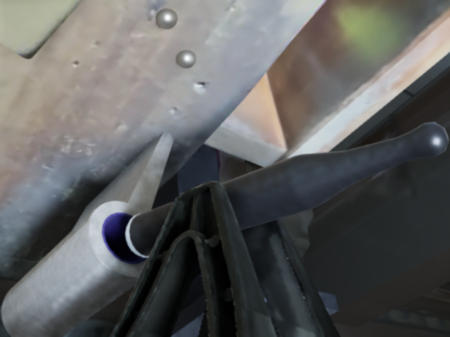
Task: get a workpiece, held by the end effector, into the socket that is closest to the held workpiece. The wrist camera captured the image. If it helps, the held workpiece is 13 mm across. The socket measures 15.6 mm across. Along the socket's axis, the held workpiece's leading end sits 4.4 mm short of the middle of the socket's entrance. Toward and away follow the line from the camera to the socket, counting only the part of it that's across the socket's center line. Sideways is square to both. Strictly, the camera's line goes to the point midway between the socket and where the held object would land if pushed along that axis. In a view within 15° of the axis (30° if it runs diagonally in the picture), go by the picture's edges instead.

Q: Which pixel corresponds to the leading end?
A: (138, 237)
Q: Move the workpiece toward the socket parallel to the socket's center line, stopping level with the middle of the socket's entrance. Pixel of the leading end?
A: (130, 244)
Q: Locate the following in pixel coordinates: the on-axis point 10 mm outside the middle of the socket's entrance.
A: (146, 222)
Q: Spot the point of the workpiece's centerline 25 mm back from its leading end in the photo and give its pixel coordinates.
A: (199, 216)
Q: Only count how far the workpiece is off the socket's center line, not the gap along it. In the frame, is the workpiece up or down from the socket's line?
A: It's down from the line in the frame.
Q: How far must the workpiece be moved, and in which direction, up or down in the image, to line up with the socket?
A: 2 mm up
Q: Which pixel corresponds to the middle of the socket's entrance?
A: (127, 237)
